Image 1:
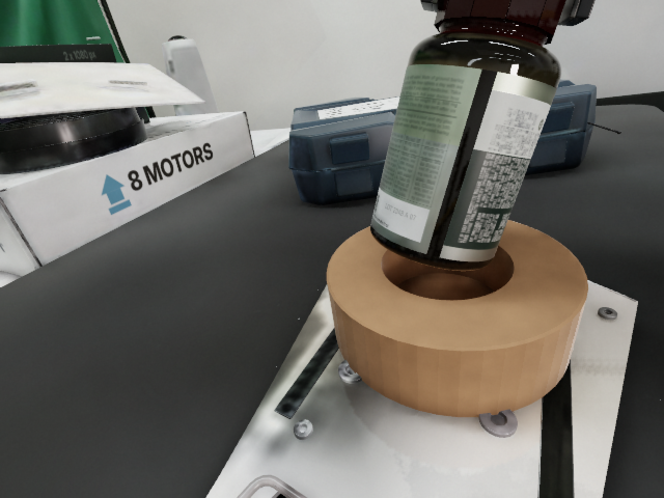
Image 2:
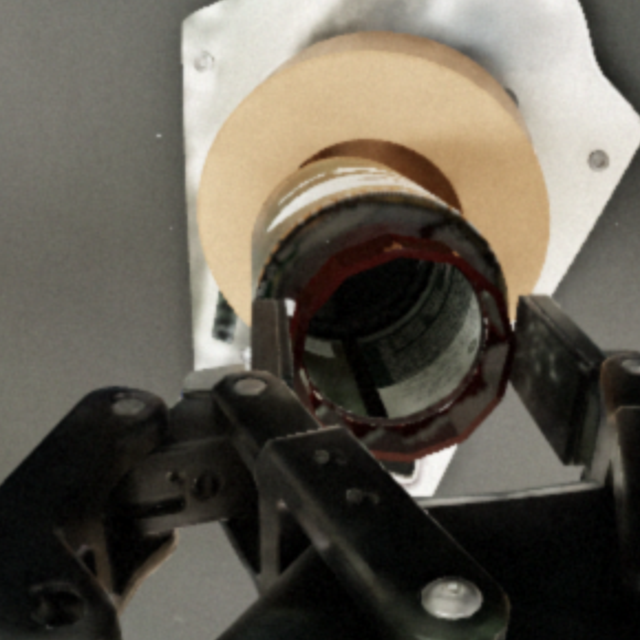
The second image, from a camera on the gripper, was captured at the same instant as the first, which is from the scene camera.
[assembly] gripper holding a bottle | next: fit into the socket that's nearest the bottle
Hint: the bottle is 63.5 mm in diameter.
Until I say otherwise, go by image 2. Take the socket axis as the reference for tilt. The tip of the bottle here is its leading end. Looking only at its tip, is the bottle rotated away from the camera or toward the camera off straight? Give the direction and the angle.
Away from the camera, 16°
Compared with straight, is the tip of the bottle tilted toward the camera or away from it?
The tip is tilted 16° away from the camera.
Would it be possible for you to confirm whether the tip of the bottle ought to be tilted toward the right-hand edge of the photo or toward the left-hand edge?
It ought to be tilted toward the right-hand edge.
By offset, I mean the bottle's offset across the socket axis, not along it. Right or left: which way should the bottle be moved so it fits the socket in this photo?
right
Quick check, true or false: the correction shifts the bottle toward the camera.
True
